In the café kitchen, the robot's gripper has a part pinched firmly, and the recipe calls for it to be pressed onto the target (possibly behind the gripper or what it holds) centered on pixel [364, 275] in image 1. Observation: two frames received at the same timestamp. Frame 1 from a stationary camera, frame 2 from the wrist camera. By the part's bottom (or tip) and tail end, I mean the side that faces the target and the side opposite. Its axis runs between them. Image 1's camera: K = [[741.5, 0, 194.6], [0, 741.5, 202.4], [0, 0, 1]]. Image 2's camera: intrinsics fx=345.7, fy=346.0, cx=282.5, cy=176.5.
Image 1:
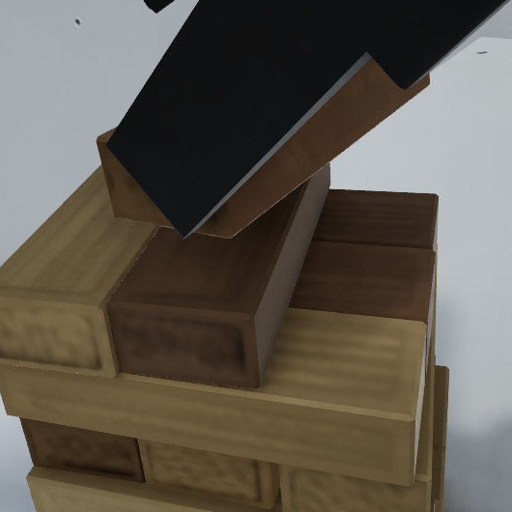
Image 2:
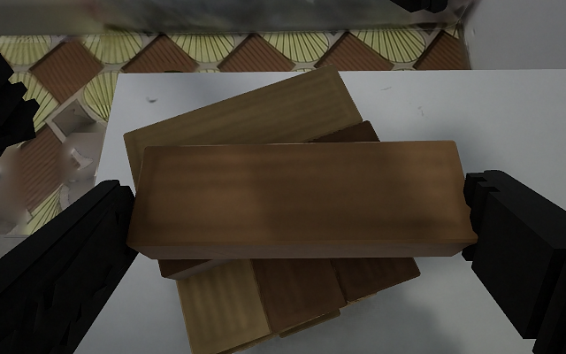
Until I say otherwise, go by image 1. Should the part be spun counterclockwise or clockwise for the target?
Counterclockwise
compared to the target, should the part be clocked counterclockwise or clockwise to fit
counterclockwise
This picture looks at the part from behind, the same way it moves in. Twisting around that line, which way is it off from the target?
Clockwise.
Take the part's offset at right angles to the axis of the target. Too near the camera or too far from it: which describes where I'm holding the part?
Too far from it.
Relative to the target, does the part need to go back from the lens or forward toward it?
Forward toward the lens, 7.2 mm.
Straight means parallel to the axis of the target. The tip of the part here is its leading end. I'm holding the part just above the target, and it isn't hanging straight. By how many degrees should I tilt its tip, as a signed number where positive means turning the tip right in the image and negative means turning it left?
-4°
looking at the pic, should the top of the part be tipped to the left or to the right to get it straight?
right
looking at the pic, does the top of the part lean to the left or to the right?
left
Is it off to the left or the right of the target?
left
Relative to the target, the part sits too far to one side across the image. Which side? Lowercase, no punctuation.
left
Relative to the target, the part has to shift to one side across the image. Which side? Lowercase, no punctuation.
right
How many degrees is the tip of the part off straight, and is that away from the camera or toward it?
3°, toward the camera
